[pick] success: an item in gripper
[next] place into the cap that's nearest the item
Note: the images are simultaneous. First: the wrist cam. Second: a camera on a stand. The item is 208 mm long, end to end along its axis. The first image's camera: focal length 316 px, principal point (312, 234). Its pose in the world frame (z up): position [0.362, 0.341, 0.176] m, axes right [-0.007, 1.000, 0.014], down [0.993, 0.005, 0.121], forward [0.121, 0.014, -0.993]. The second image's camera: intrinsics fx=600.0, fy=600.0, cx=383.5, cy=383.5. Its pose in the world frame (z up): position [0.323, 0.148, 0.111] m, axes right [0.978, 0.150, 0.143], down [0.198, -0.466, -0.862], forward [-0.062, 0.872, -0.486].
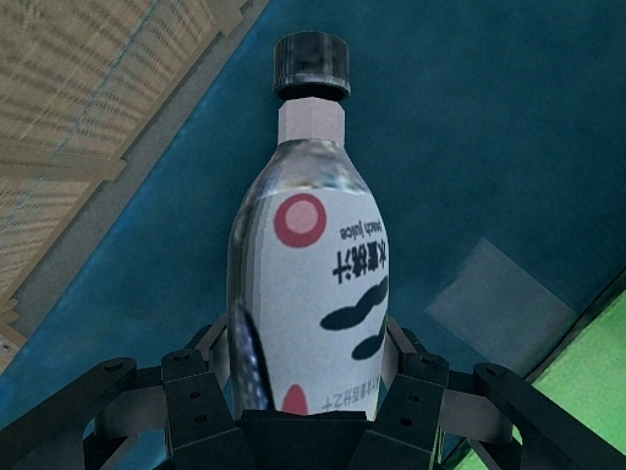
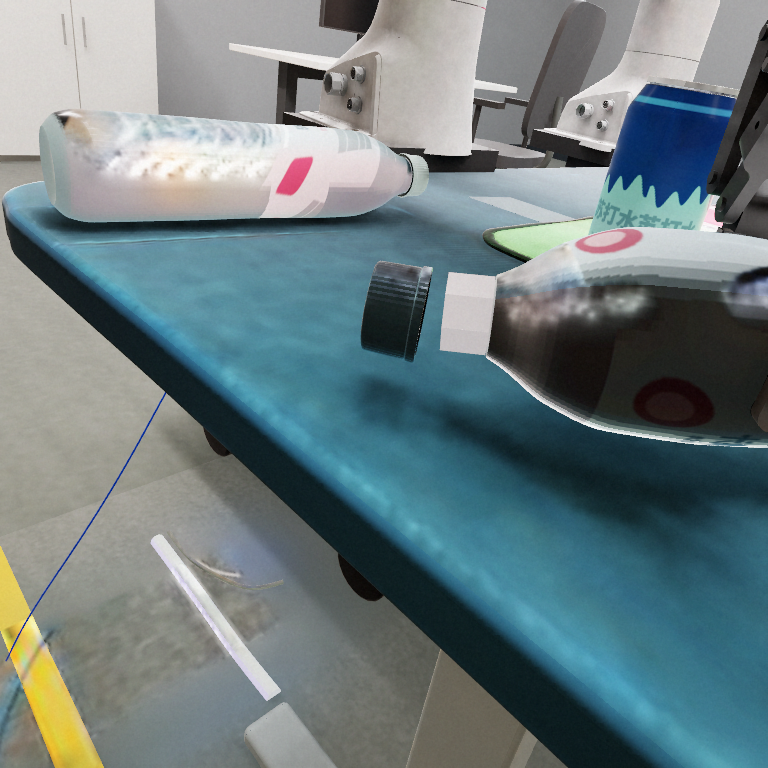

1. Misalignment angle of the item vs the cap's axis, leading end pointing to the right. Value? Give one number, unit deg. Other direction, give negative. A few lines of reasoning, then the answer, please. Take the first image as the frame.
Leading end at (311, 110)
50 mm back along its center line: (309, 227)
If it were straight, that would be at (311, 227)
The difference has a component of 1.7 px to the left
At about 2.28 px/mm, that's 1.7 / 2.28 = 0.7 mm
Its tail end leans asin(0.7 / 50) = 1° that way, so its leading end points to the right
=> 1
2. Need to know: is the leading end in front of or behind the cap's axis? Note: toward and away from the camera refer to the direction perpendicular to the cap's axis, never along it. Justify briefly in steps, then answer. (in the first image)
The first image: leading end at (311, 110), cap at (311, 95)
The second image: leading end at (444, 311), cap at (423, 315)
Let g be the gap along the axis, d the offset away from the first image's camera, and s the offset to the right in the first image
s ≈ 0.3 mm
In the first image it looks 5.9 mm out along the axis: 0.96 g + 0.29 d = 5.9
In the second image it looks -2.7 mm across the axis (down is positive): 0.92 d - 0.38 s = -2.7
Solving: g = 7.0 mm, d = -2.8 mm
=> In front
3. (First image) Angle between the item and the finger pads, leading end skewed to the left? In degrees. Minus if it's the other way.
0
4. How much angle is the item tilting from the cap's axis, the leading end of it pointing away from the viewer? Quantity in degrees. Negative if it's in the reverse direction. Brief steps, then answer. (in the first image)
If it were straight, the item would be seen about 75° from end-on
It's seen about 70° from end-on
Its tail end leans 75 - 70 = 5° toward the viewer, so its leading end points away from the viewer
=> 5
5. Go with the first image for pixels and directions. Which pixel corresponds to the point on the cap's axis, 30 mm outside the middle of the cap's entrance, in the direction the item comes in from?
(310, 166)
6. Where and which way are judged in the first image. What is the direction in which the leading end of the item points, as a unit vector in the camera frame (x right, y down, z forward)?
[0.02, -1.00, -0.03]
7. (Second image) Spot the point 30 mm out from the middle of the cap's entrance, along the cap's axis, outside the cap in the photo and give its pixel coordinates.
(509, 332)
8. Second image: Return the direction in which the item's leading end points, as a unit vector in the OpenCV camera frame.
[-0.98, -0.12, 0.12]
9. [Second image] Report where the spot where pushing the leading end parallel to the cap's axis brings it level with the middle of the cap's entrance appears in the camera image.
(424, 307)
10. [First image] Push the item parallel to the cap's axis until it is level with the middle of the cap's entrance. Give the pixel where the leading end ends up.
(311, 93)
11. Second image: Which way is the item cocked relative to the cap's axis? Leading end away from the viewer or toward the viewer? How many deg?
3 degrees away
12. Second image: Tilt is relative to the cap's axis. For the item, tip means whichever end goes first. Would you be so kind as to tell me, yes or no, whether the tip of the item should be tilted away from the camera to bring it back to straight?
No
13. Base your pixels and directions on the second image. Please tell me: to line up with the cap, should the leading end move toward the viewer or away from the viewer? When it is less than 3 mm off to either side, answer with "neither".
neither
